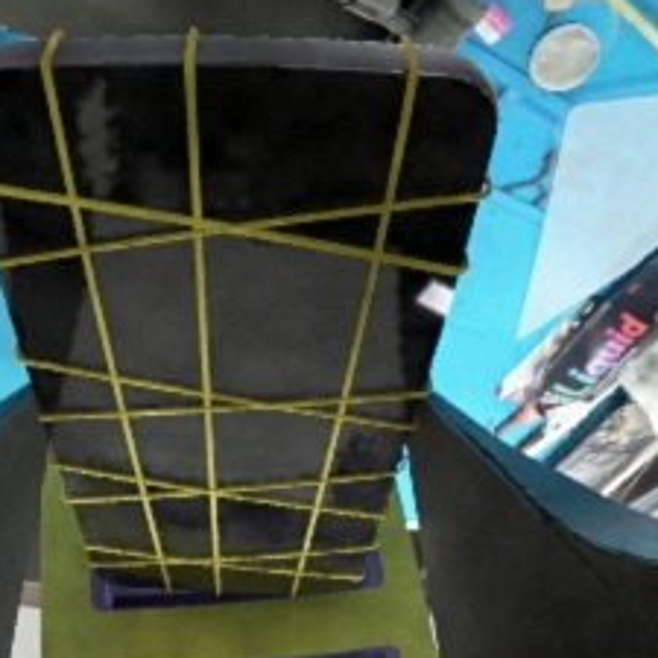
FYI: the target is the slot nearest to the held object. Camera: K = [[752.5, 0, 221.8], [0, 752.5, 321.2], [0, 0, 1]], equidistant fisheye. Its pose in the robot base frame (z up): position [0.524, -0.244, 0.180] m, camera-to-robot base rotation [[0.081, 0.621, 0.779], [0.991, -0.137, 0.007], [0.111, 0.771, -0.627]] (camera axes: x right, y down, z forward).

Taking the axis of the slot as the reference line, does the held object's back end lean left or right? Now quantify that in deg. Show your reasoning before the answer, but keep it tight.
Leading end at (227, 581)
50 mm back along its center line: (226, 499)
If it were straight, that would be at (243, 510)
The difference has a component of 18.5 px left
At about 4.23 px/mm, that's 18.5 / 4.23 = 4.4 mm
Its back end leans asin(4.4 / 50) = 5° that way, so its leading end points right
So: Left, 5°
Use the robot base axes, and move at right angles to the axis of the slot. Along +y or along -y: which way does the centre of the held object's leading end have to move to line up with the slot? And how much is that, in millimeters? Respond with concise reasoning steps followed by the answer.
Move right ≈ 3.4 mm, along [0.14, 0.93, 0.33]
Move to the far side ≈ 2.7 mm, along [0.05, 0.33, -0.94]
y: 3.4 × 0.93 + 2.7 × 0.33 = 4.1 mm
So: +y, 4.1 mm
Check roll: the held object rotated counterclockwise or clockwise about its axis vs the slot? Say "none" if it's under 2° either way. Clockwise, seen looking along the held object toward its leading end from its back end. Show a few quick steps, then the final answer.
Across its leading end, its midline runs from (121, 576) to (333, 583)
Matched to the slot, that would run from (120, 590) to (332, 569)
So it's rolled about 9° clockwise
So: Clockwise
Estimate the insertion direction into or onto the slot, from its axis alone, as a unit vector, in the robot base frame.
[0.99, -0.15, 0.00]
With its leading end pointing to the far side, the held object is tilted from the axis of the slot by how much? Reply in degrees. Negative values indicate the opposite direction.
-2
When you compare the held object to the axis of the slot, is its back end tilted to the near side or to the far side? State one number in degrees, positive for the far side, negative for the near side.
2
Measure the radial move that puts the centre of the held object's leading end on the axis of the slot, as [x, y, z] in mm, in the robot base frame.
[0.6, 4.0, -1.4]
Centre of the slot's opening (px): (239, 579)
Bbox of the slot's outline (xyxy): [104, 546, 372, 608]
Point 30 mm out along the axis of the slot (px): (249, 540)
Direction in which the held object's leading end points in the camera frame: [0.01, 0.68, 0.73]
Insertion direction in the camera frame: [-0.07, 0.63, 0.77]
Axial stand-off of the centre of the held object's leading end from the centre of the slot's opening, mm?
Can't tell exactly at this size: roughly 0 to 11 mm. A closer look would help.
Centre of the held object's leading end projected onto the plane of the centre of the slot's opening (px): (226, 584)
